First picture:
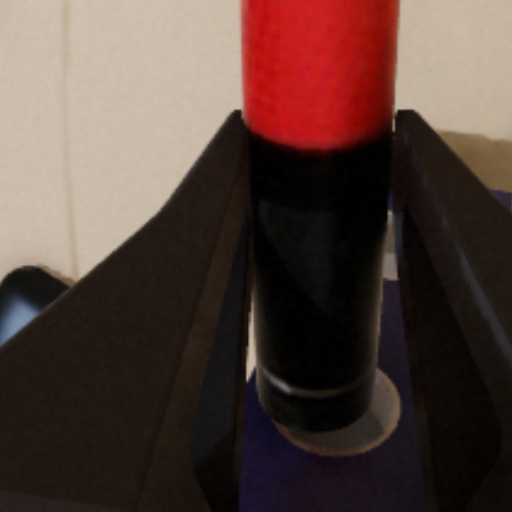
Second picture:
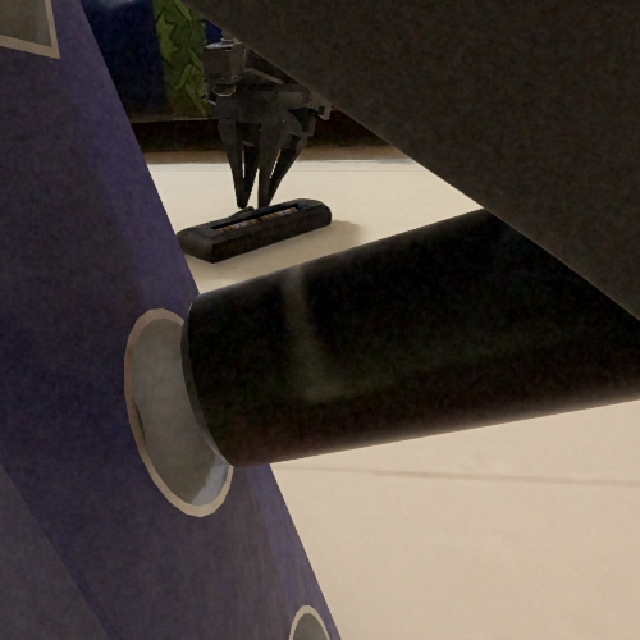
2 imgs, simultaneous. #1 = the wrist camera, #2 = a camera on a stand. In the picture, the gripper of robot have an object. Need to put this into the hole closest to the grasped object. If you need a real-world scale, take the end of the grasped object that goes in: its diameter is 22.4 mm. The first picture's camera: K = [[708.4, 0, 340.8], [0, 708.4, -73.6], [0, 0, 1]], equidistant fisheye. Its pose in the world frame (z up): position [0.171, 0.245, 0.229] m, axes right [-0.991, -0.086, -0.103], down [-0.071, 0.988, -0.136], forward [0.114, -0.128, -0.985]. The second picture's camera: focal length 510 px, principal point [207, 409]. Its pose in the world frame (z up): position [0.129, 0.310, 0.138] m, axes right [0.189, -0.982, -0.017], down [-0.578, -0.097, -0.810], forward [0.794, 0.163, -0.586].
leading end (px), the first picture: [315, 394]
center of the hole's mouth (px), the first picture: [334, 402]
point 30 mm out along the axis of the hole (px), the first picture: [347, 308]
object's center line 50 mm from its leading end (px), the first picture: [316, 194]
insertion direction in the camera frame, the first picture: [-0.08, 0.95, 0.30]
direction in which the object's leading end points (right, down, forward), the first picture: [-0.02, 0.98, 0.22]
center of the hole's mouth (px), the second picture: [188, 410]
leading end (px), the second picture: [212, 384]
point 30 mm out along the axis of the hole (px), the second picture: [445, 345]
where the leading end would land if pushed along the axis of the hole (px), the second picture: [193, 389]
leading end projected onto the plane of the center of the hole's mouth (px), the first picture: [314, 402]
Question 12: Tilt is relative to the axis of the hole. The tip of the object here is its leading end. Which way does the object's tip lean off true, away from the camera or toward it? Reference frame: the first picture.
Toward
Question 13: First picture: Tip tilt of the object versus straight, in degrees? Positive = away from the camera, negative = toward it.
-4°
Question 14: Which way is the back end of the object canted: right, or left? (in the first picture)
It's canted left.
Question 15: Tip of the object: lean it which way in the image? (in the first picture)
Left
